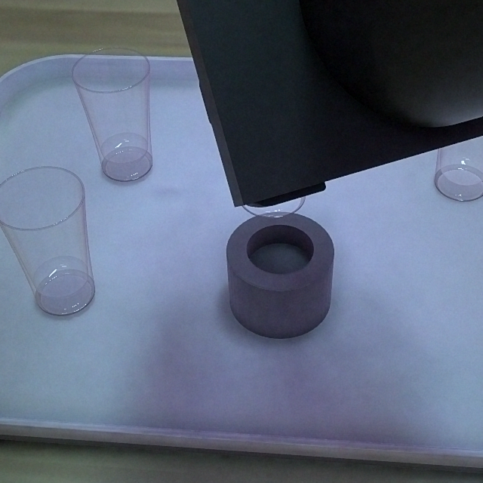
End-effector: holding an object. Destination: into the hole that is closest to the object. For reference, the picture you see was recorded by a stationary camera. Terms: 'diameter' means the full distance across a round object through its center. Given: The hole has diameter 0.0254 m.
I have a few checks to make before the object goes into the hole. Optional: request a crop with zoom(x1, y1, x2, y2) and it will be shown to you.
zoom(160, 120, 350, 310)
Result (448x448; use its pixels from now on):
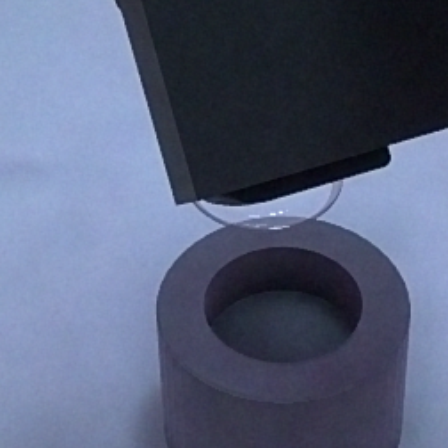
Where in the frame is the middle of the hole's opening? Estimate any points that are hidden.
(282, 303)
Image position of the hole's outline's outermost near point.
(283, 362)
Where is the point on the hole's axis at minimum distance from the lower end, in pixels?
(283, 180)
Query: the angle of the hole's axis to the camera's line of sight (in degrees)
43
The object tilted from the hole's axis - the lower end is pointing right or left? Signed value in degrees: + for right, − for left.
-1
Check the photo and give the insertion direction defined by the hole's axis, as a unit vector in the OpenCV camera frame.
[0.03, 0.69, 0.72]
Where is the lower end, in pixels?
(263, 183)
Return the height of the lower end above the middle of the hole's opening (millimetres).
26.9
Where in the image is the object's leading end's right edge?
(342, 183)
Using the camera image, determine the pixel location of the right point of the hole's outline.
(362, 303)
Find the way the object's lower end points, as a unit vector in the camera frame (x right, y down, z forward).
[0.02, 0.72, 0.70]
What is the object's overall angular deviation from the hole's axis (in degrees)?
2
